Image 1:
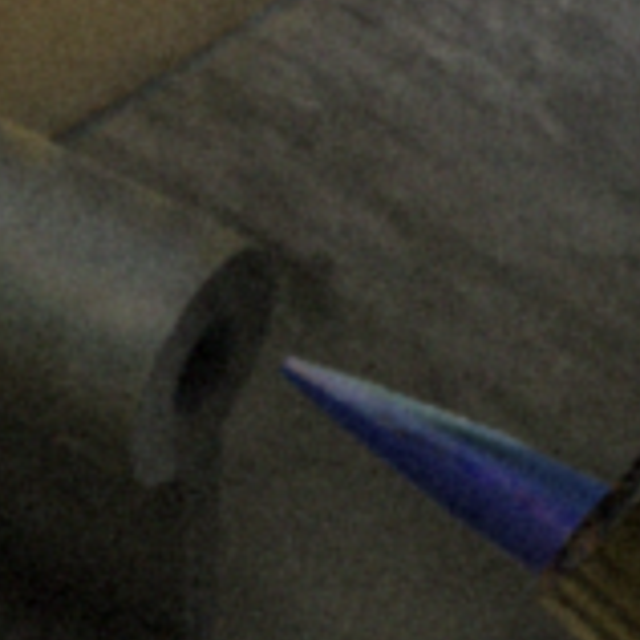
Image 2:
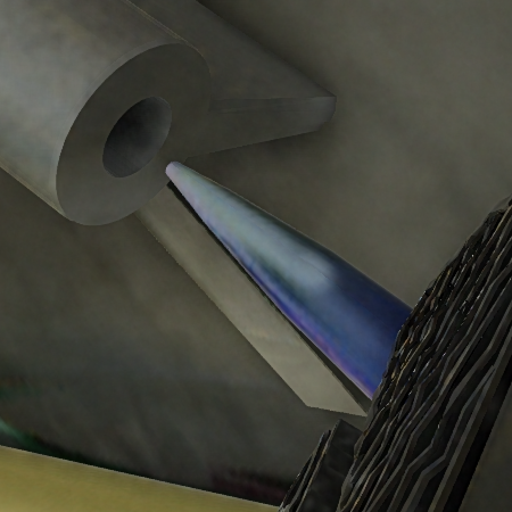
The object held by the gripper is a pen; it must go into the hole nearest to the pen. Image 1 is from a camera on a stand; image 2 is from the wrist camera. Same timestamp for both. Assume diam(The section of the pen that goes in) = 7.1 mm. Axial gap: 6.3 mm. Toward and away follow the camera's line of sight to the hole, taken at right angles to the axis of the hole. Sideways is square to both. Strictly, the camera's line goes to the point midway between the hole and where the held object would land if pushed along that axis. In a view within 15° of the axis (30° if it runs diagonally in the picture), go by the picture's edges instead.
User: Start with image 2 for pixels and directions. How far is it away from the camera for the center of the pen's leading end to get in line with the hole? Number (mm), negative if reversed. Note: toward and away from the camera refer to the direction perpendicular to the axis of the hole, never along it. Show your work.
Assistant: Image 2: leading end at [170, 166], hole at [138, 137]
Image 1: leading end at [284, 364], hole at [206, 366]
Let g be the gap along the axis, d the offset away from image 2's camera, and s the offset downward in image 2
s ≈ 0.4 mm
In image 2 it looks 3.7 mm out along the axis: 0.86 g + 0.52 d = 3.7
In image 1 it looks -2.8 mm across the axis (down is positive): 0.87 d + 0.49 s = -2.8
Solving: g = 6.4 mm, d = -3.4 mm
Answer: +3.4
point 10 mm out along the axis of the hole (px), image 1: [315, 423]
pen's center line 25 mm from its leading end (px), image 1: [566, 528]
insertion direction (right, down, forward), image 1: [-0.86, -0.35, 0.37]
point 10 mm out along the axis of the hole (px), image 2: [216, 195]
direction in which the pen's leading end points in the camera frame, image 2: [-0.75, -0.62, 0.22]
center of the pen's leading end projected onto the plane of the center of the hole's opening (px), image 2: [119, 129]
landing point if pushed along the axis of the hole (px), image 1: [214, 329]
